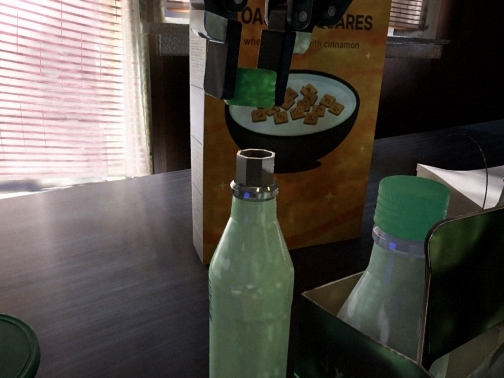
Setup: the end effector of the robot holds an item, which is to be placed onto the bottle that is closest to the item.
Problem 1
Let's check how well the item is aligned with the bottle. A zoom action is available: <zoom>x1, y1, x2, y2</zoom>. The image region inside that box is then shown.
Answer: <zoom>190, 30, 330, 170</zoom>
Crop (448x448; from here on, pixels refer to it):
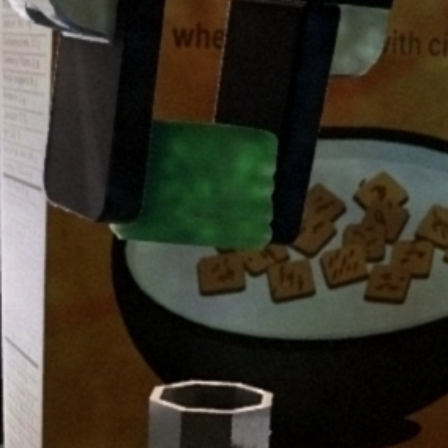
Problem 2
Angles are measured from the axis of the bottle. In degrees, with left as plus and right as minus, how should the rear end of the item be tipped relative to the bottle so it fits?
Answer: +2°
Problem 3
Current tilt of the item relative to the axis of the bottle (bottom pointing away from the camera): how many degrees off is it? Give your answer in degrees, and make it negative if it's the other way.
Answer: -7
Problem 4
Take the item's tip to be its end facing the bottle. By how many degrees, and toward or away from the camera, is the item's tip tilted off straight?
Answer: 7 degrees, toward the camera.
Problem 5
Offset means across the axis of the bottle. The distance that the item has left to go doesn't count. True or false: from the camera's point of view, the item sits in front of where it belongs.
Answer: False
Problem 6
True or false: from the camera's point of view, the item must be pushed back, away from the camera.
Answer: False
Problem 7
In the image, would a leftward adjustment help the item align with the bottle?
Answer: No
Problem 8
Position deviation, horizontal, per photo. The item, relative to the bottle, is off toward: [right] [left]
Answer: Left
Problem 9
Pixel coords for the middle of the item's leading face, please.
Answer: (189, 244)
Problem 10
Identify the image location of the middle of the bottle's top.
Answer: (211, 396)
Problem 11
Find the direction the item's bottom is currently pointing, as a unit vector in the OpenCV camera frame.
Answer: [-0.08, 0.97, 0.21]
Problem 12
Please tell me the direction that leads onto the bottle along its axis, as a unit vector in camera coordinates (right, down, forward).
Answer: [-0.03, 0.94, 0.33]
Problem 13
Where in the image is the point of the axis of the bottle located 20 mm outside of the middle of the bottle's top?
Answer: (216, 271)
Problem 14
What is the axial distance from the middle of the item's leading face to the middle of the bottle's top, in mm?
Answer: 23.0 mm
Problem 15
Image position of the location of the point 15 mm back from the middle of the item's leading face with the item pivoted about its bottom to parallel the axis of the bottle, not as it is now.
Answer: (192, 147)
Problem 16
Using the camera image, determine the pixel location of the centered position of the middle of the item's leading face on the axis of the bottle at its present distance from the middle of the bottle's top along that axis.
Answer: (217, 252)
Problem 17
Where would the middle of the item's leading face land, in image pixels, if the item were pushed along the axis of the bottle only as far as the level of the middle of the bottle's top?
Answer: (185, 384)
